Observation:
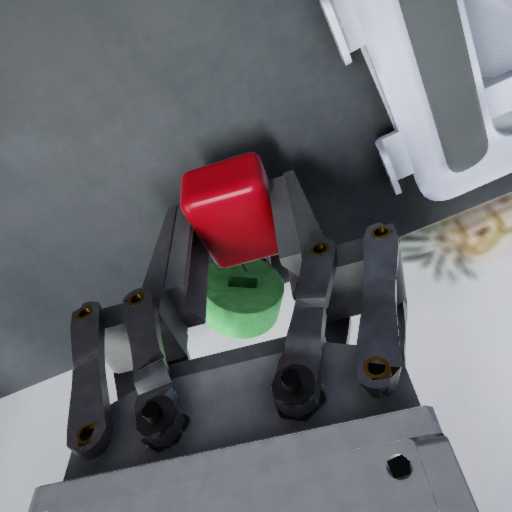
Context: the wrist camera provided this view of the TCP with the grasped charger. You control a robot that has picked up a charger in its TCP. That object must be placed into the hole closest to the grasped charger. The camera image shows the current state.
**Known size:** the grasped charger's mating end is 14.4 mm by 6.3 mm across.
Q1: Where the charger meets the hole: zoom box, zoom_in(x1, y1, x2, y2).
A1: zoom_in(190, 170, 340, 320)
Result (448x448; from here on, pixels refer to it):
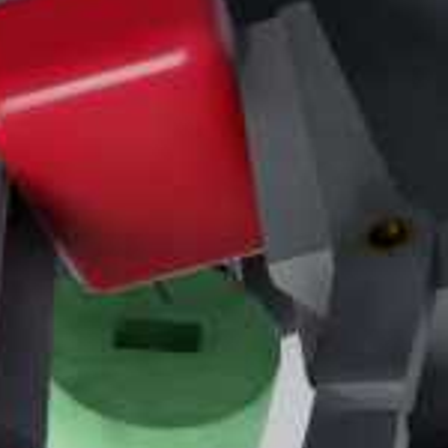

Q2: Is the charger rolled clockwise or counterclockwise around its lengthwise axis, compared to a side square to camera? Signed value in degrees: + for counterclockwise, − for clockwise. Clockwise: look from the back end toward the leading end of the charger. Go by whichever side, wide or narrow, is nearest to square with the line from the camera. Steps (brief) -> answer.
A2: Across its leading end, its midline runs from (164, 292) to (242, 272)
Square to the camera, that would run from (166, 301) to (239, 263)
So it's rolled about 16° clockwise
Answer: -16

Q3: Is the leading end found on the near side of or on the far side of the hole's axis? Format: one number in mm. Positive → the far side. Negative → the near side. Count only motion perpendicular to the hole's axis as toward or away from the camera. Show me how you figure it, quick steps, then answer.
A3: Leading end at (203, 282), hole at (158, 335)
Gap along the axis ≈ 11.2 mm
Pushed straight in, it lands at (195, 328)
Its miss has a component of 12.8 px to the far side
Scale that way ≈ 3.9 px/mm
Offset = 12.8 / 3.9 = 3.3 mm
Answer: 3.3

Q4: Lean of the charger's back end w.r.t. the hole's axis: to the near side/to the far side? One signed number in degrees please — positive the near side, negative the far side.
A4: 15

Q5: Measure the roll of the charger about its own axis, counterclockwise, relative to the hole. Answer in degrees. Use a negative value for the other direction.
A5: 3

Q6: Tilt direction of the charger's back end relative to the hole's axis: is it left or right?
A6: left

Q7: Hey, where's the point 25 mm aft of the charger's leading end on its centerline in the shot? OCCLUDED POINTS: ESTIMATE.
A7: (158, 194)

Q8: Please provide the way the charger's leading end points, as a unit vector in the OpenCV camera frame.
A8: [0.29, 0.57, 0.77]

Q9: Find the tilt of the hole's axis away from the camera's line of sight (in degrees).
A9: 46

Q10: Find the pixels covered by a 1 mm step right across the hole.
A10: 5.6

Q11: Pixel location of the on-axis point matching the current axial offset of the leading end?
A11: (164, 289)

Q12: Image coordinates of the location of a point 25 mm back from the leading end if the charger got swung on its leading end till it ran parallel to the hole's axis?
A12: (222, 168)
